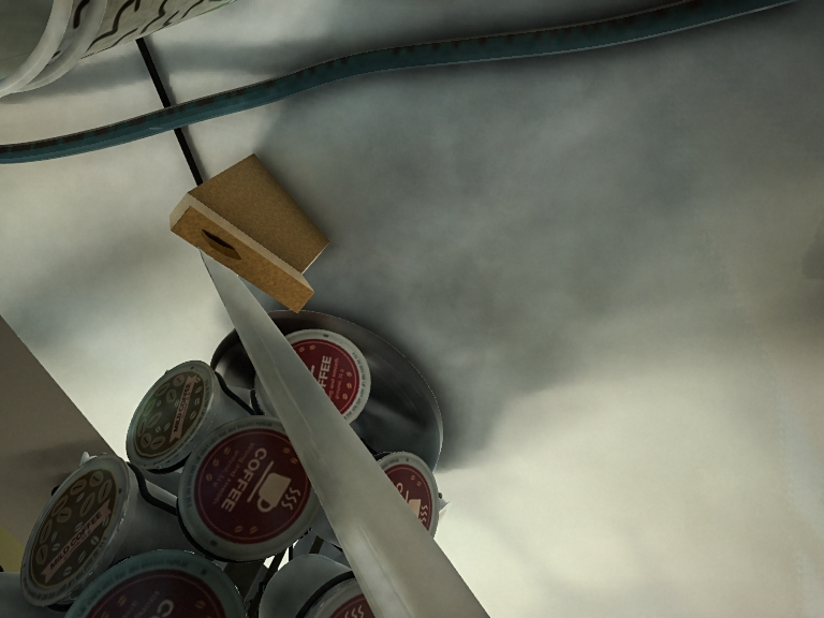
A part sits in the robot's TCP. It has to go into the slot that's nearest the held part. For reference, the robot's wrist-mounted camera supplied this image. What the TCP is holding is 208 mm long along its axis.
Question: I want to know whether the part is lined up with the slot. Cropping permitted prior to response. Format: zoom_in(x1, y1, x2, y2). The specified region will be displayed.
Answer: zoom_in(160, 220, 290, 350)
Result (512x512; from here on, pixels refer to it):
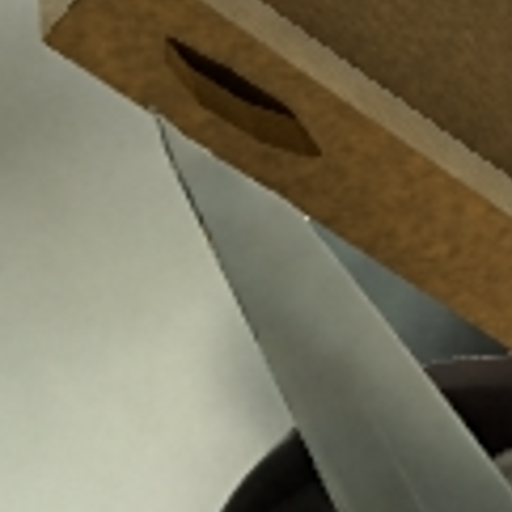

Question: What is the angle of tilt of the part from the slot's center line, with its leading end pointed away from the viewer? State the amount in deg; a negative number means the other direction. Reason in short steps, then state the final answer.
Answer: If it were straight, the part would be seen about 18° from end-on
It's seen about 22° from end-on
Its rear end leans 22 - 18 = 4° away from the viewer, so its leading end points toward the viewer
Answer: -4

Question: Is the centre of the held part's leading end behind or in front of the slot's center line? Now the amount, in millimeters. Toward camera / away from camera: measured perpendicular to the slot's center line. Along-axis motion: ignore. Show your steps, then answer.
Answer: Leading end at [224, 165], slot at [240, 103]
Gap along the axis ≈ 24.6 mm
Pushed straight in, it lands at [200, 88]
Its miss has a component of 25.4 px toward the viewer
Scale that way ≈ 10.53 px/mm
Offset = 25.4 / 10.53 = 2.4 mm
Answer: 2.4 mm in front

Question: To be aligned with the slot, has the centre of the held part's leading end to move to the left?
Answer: No

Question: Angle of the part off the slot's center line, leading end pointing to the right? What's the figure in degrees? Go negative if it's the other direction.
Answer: -4
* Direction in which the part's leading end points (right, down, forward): [-0.47, -0.41, 0.78]
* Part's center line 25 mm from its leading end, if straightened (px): [255, 265]
